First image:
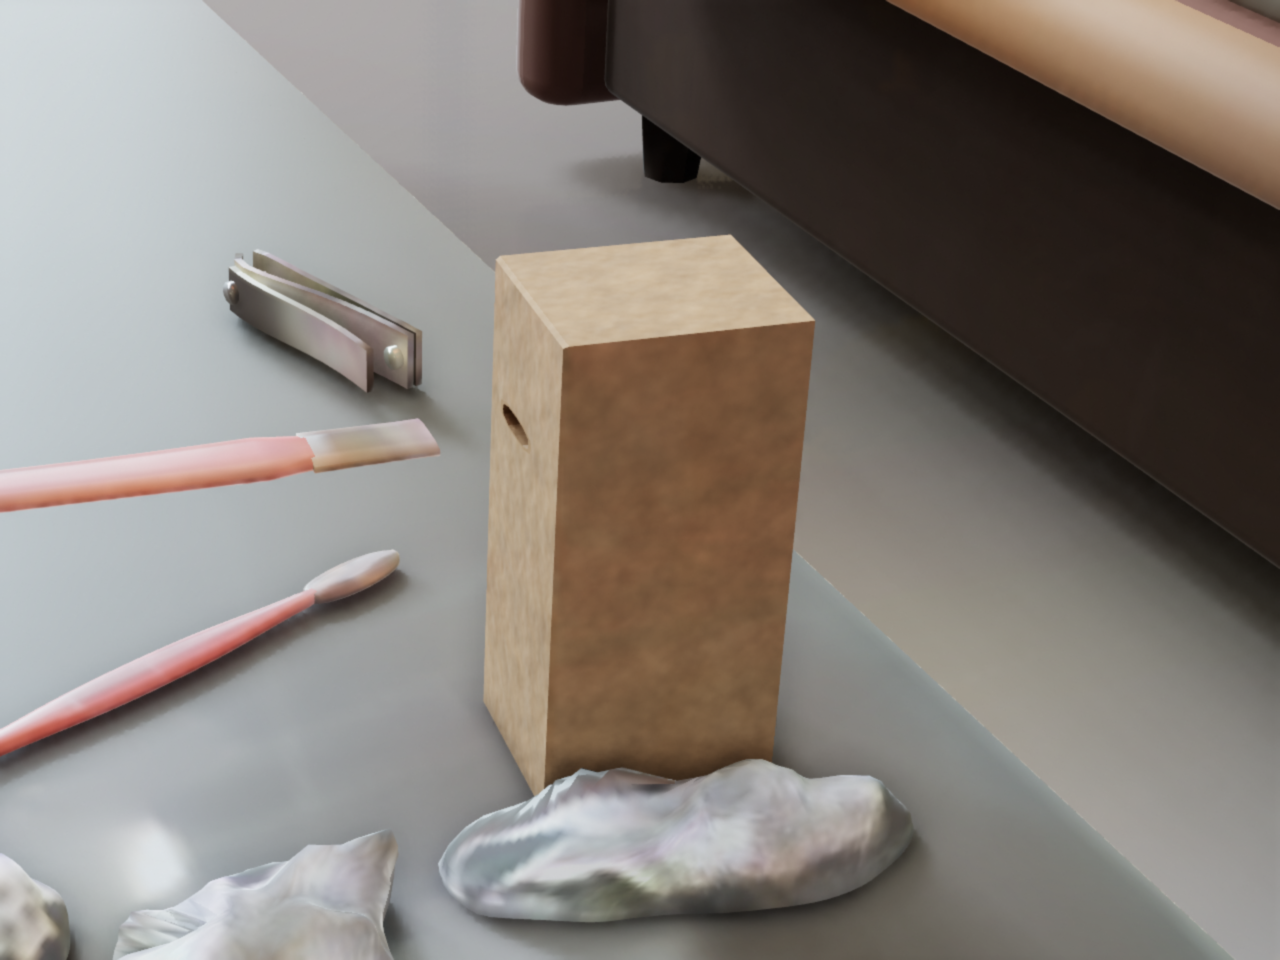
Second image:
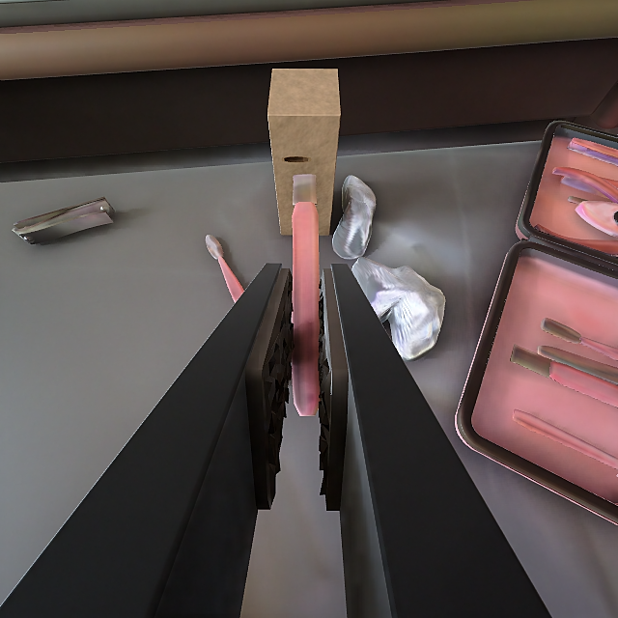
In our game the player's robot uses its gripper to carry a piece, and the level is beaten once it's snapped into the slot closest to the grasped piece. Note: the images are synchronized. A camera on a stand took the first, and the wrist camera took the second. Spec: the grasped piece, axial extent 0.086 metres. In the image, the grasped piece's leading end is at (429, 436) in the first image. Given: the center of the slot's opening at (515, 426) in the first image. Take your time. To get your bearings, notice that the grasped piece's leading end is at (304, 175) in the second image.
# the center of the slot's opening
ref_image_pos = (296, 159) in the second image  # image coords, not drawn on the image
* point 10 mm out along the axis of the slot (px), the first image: (433, 435)
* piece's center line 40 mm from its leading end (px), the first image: (76, 481)
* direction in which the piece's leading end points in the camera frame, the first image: [0.93, -0.13, 0.34]
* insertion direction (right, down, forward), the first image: [0.94, -0.12, 0.33]
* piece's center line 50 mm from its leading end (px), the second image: (306, 290)
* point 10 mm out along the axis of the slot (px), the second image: (295, 177)
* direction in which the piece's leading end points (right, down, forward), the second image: [-0.02, -0.89, 0.46]
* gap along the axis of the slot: 11.4 mm
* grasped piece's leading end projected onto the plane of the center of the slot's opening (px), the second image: (304, 155)
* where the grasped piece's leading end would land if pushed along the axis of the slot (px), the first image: (524, 425)
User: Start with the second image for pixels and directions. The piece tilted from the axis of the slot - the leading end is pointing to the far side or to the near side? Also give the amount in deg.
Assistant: 0°
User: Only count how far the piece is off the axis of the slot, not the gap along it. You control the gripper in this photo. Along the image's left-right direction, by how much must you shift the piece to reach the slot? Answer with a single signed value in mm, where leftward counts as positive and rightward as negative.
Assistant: +3.3 mm
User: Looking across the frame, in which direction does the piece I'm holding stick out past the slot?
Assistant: To the right.
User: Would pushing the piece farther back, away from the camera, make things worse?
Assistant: No
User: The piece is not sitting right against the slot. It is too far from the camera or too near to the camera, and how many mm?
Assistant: Too near to the camera, by 1.9 mm.
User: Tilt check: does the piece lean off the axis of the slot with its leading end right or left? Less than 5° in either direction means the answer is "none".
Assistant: none
